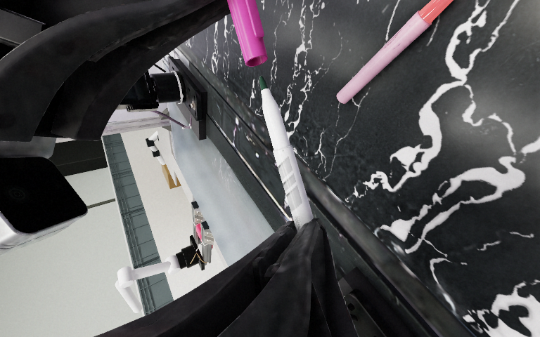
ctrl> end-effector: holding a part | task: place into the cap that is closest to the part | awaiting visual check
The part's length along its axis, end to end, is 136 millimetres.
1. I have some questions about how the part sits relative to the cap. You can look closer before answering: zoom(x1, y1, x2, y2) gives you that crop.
zoom(220, 50, 320, 150)
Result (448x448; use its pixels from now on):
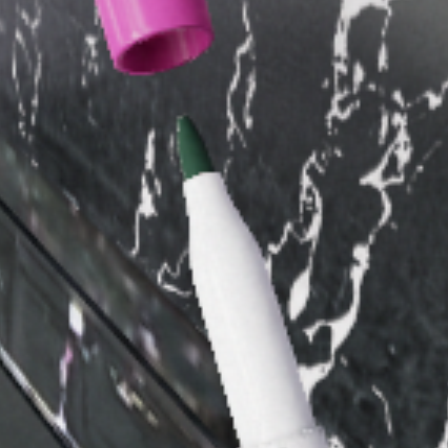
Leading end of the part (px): (182, 116)
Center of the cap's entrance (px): (164, 51)
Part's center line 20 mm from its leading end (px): (236, 297)
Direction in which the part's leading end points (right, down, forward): [-0.29, -0.95, -0.10]
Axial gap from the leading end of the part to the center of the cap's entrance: 6 mm
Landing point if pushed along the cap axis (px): (168, 63)
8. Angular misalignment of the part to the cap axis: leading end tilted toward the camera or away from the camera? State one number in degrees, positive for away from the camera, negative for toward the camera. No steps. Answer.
-1
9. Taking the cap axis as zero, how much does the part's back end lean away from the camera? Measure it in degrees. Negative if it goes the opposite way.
1
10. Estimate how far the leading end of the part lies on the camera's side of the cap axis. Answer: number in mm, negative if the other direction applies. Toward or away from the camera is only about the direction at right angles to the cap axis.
-3
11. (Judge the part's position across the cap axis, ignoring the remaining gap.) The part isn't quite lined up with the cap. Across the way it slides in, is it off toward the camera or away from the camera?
away
